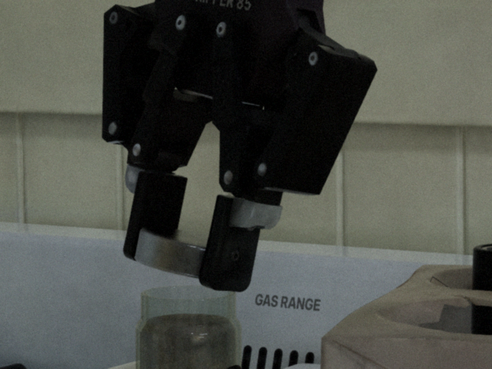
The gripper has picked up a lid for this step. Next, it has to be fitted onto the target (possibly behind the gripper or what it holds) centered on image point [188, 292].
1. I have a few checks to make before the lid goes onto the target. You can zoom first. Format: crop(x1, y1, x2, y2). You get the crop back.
crop(110, 170, 280, 340)
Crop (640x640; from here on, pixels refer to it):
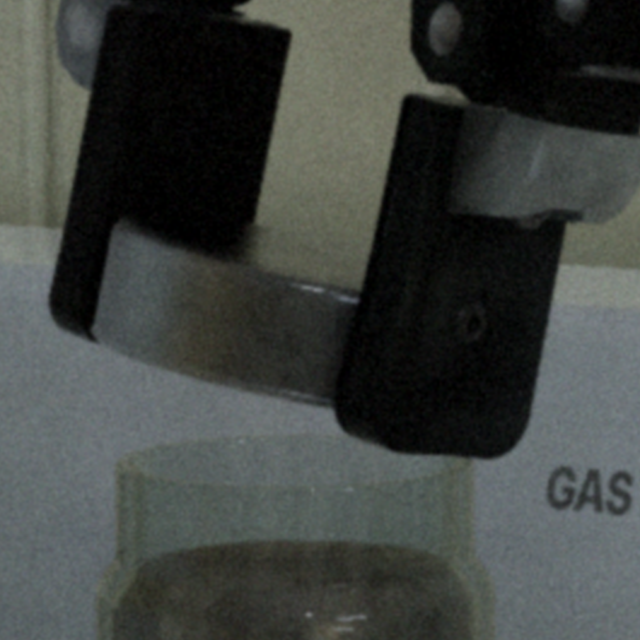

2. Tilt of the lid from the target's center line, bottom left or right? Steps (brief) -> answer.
Bottom at (294, 373)
10 mm back along its center line: (311, 283)
If it were straight, that would be at (293, 282)
The difference has a component of 18.3 px right
At about 9.28 px/mm, that's 18.3 / 9.28 = 2.0 mm
Its top leans asin(2.0 / 10) = 12° that way, so its bottom points left
=> left

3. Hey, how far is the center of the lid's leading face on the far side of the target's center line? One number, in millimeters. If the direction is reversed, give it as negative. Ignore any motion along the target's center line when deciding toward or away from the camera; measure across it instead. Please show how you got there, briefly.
Bottom at (294, 373), target at (294, 460)
Gap along the axis ≈ 9.4 mm
Pushed straight on, it lands at (294, 460)
Its miss has a component of 0.5 px away from the camera
Scale that way ≈ 1.4 px/mm
Offset = 0.5 / 1.4 = 0.4 mm
=> +0.4

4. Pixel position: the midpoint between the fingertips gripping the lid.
(275, 407)

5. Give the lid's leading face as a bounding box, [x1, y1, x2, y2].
[90, 326, 495, 423]

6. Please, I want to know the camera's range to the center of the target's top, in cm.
70.0 cm

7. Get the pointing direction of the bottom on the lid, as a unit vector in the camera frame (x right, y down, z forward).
[-0.20, 0.98, 0.08]

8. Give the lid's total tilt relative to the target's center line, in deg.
11 degrees
